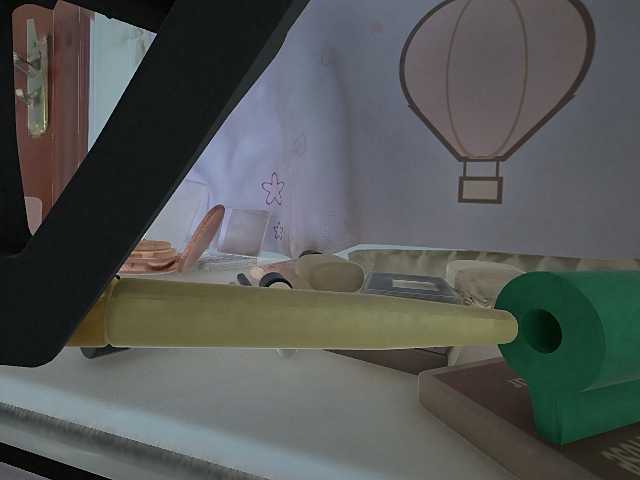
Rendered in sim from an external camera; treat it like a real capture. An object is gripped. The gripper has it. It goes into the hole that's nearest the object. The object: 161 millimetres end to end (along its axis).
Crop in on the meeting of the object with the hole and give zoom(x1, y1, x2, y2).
zoom(320, 170, 600, 450)
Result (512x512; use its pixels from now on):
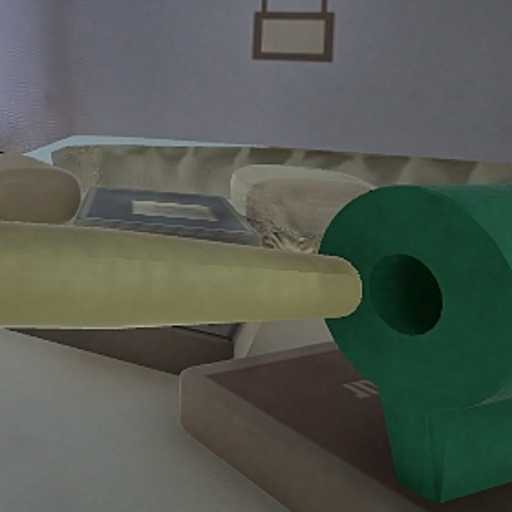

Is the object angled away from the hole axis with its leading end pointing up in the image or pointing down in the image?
down

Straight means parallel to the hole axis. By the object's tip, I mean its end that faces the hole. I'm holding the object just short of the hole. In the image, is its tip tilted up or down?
Down

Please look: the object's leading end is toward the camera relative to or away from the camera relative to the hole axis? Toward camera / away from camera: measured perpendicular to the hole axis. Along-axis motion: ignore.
toward

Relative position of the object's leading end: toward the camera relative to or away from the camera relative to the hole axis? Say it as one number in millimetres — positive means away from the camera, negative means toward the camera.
-1.6

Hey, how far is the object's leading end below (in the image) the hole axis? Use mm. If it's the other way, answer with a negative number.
-1.7

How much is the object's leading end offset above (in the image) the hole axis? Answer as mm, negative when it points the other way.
1.7

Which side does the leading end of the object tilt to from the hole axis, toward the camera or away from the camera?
toward

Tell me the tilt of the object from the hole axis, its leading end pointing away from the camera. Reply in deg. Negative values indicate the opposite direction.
-3
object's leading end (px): (344, 286)
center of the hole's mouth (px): (403, 294)
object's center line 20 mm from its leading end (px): (207, 282)
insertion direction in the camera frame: [0.92, 0.02, 0.39]
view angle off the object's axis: 44°
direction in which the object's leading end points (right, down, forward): [0.95, 0.10, 0.31]
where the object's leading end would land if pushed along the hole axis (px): (411, 279)
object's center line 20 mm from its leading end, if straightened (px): (216, 299)
